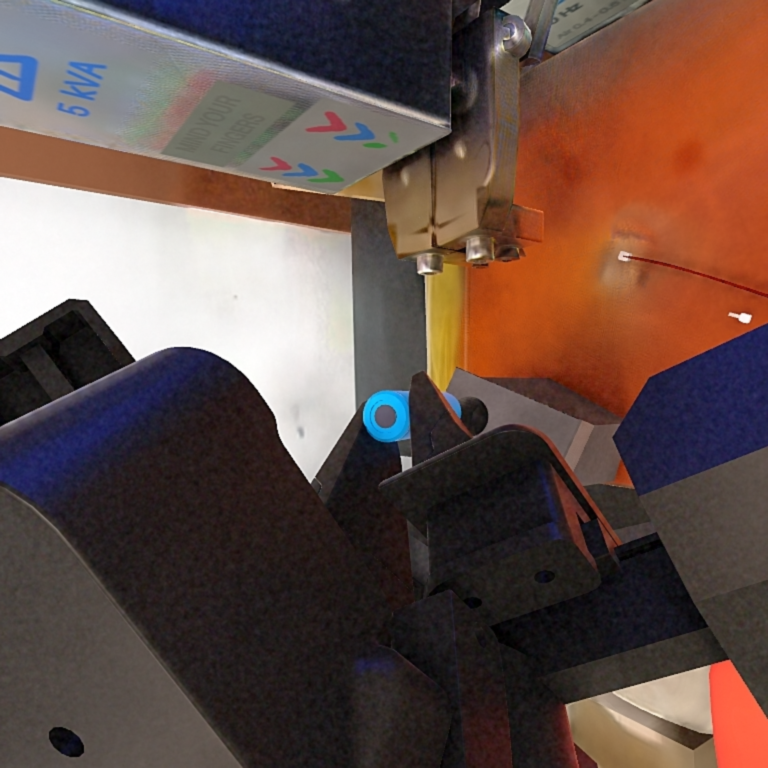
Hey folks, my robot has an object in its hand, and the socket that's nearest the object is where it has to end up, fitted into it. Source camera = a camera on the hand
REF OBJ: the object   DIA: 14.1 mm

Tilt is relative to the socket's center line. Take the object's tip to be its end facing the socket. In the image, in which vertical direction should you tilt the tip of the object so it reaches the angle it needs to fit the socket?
Down

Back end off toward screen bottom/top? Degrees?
Toward screen bottom, 5°

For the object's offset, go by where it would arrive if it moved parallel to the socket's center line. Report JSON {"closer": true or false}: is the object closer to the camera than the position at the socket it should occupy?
{"closer": false}

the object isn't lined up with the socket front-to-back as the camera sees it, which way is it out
back, away from the camera

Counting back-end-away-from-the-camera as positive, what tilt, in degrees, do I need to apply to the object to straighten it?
4 degrees
